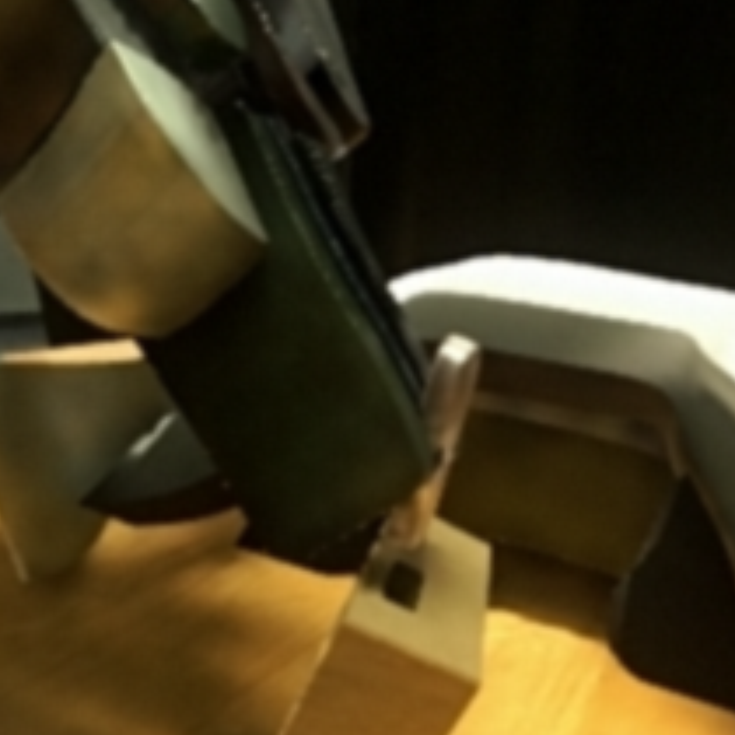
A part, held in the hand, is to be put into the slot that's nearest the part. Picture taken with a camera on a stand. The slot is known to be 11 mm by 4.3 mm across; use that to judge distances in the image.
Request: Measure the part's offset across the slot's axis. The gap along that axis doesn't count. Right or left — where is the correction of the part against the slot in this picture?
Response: Right
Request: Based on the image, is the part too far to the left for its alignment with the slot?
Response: Yes
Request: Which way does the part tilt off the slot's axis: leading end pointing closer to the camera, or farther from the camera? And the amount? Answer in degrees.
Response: 1° closer
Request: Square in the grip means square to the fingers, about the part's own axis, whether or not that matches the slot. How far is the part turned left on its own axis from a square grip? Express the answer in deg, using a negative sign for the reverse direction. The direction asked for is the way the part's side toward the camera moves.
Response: 1
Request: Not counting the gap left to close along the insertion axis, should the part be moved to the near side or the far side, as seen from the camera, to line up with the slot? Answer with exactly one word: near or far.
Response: near
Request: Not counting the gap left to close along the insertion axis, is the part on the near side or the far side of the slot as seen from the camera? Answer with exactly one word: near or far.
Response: far
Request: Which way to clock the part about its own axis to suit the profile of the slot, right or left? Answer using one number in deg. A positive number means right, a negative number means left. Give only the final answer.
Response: 10
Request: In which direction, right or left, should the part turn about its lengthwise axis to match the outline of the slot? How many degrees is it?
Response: 10° right
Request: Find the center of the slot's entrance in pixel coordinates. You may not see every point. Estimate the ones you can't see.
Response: (404, 584)
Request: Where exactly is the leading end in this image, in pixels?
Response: (405, 542)
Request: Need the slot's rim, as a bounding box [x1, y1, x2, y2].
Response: [380, 558, 425, 614]
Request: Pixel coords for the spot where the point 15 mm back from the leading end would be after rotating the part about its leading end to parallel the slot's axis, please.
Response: (463, 433)
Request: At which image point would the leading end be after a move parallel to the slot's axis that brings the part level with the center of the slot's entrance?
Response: (392, 565)
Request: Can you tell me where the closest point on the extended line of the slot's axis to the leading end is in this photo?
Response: (417, 561)
